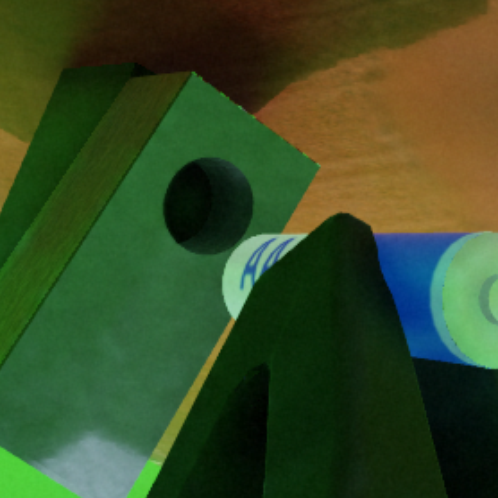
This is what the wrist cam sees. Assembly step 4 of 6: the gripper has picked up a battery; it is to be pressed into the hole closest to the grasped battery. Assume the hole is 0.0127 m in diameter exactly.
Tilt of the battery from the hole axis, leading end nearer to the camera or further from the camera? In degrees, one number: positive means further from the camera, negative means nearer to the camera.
-2
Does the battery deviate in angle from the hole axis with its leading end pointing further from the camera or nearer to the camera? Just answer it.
nearer
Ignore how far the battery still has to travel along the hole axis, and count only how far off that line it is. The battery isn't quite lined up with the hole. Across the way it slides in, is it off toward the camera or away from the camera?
toward
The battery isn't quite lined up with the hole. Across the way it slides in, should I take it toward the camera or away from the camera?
away
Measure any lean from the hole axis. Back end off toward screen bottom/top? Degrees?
Toward screen top, 5°
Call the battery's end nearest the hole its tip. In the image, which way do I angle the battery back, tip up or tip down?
Tip up
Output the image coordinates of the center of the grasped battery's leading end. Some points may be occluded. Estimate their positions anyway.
(264, 283)
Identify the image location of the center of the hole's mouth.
(209, 205)
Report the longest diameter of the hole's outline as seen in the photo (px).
99 px
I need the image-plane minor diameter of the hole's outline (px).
90 px
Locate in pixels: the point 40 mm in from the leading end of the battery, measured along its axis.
(469, 297)
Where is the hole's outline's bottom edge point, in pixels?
(197, 254)
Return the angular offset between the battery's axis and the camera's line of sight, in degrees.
25 degrees
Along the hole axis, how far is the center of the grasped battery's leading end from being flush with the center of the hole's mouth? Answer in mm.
33 mm
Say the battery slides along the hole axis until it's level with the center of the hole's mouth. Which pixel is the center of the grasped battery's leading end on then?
(170, 255)
